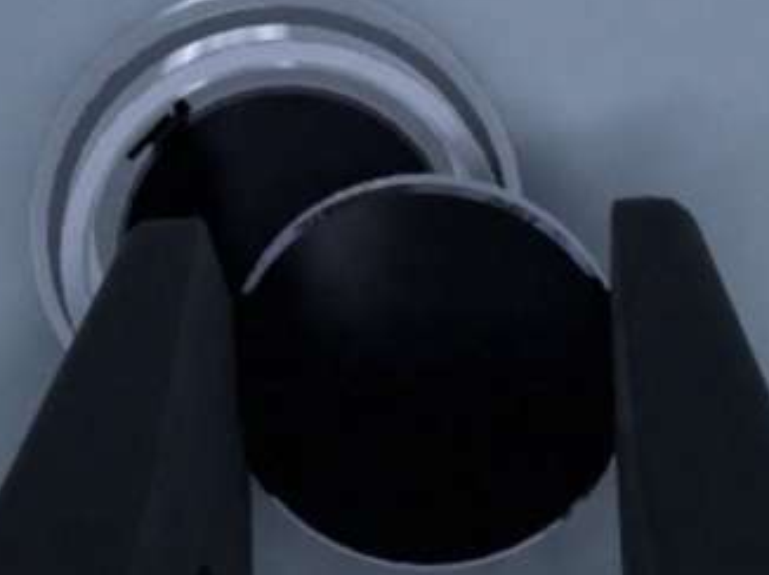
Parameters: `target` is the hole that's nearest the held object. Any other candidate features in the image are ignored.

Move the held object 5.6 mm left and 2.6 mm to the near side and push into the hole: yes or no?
No. Tilt the held object's tail end 9° right and 4° to the far side, pivoting on its leading end. Then make that move, and guide it straight in.

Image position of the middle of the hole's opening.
(287, 260)

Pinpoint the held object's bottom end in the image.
(428, 363)

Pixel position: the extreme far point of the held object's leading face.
(479, 541)

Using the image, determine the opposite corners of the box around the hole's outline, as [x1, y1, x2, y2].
[89, 69, 478, 441]

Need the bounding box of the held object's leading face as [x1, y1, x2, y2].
[231, 171, 626, 545]

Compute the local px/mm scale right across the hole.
17.5

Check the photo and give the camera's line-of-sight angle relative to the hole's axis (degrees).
17

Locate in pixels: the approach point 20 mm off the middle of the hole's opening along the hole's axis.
(314, 382)

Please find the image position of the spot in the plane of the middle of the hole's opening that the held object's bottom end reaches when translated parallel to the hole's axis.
(393, 273)
